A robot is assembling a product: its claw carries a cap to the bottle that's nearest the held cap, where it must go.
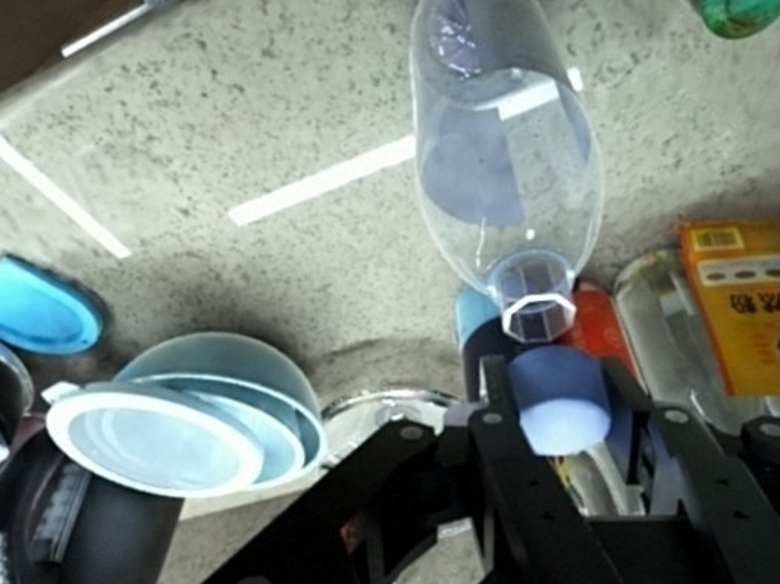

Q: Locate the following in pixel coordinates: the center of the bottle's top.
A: (539, 320)
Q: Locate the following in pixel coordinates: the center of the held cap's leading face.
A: (550, 378)
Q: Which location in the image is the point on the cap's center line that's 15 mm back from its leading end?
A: (557, 418)
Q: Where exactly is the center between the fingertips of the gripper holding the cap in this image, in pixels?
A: (547, 384)
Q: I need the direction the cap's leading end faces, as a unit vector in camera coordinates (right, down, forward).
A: [0.00, -0.69, 0.72]
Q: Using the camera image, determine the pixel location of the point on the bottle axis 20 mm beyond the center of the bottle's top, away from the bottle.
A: (550, 368)
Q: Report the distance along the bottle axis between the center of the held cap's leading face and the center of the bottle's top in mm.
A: 22 mm
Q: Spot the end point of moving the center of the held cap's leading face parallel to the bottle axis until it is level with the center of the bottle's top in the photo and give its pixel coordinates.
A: (538, 323)
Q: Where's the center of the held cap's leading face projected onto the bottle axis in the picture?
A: (551, 374)
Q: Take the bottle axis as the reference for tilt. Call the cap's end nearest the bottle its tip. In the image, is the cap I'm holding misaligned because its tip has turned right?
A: Yes
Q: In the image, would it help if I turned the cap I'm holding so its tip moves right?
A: No
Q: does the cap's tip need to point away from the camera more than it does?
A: no
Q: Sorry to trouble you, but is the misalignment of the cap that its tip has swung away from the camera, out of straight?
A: Yes
